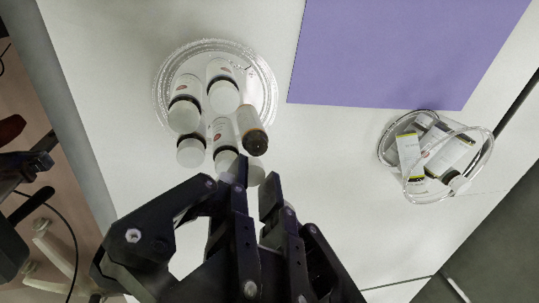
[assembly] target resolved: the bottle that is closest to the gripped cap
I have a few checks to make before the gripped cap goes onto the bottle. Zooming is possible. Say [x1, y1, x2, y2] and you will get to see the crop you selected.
[190, 90, 290, 190]
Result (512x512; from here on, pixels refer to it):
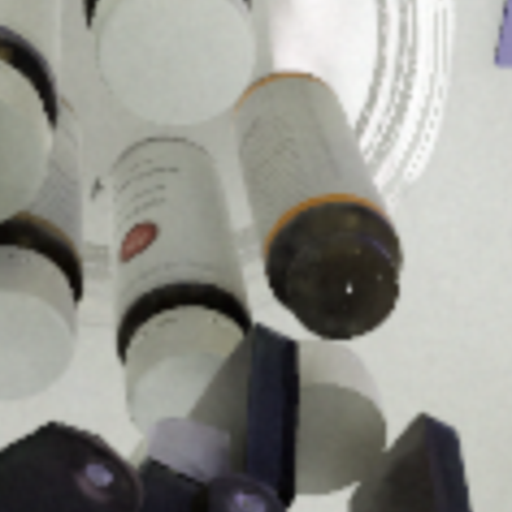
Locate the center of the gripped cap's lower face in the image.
(308, 392)
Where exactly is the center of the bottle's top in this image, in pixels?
(345, 296)
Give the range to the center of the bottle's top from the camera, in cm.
20.1 cm
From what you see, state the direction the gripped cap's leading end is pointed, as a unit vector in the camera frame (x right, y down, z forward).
[-0.19, -0.50, 0.85]
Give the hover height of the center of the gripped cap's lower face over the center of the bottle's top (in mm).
14.2 mm
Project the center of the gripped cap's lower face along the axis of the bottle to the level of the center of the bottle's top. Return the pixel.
(295, 341)
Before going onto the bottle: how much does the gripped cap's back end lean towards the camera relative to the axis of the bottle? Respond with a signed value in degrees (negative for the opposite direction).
5
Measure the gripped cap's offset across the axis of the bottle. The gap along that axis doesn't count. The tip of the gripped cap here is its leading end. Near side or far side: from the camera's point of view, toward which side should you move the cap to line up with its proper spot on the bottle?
Near side
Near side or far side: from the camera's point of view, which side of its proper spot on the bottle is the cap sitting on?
Far side
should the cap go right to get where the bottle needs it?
yes
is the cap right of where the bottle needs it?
no
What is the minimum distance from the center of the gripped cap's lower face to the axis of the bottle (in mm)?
12.0 mm
